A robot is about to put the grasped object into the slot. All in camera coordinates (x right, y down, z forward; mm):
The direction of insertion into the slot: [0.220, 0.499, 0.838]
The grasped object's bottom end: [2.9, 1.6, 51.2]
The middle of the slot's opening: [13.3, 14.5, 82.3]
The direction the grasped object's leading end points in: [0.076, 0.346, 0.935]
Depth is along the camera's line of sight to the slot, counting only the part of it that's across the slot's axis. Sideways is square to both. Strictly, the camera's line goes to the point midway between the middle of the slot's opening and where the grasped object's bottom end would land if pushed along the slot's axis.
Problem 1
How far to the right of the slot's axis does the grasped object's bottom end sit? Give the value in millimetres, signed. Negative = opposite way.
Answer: -4
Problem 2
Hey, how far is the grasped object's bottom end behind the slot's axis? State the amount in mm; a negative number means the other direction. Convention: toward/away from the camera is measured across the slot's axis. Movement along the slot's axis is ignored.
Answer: -4
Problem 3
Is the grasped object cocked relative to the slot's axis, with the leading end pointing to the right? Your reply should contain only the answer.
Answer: No
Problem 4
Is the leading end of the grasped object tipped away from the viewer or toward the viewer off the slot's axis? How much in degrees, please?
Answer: 12° away
